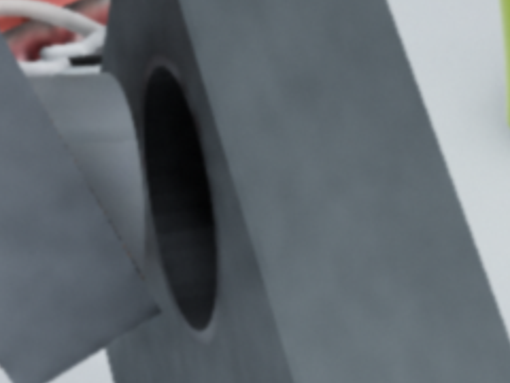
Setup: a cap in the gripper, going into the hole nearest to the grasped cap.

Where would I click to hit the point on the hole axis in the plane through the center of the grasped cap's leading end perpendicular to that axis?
(118, 209)

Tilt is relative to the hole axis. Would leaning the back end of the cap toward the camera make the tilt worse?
Yes

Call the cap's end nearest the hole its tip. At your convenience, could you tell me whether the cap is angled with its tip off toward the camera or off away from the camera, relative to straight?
Away

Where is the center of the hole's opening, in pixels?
(178, 199)

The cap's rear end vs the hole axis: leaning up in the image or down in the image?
up

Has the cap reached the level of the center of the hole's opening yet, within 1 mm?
no

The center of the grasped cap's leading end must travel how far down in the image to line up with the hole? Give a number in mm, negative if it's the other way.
+0.9

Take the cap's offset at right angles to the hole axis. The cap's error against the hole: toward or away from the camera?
Away

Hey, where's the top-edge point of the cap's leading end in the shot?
(102, 73)

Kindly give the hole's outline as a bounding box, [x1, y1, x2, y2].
[143, 66, 216, 331]

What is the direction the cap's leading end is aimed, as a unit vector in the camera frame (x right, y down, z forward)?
[0.97, -0.08, 0.22]

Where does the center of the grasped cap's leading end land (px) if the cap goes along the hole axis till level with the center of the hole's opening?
(169, 191)

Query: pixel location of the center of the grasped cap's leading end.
(111, 201)

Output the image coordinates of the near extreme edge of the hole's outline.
(210, 194)

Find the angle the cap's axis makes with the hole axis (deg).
6.0 degrees
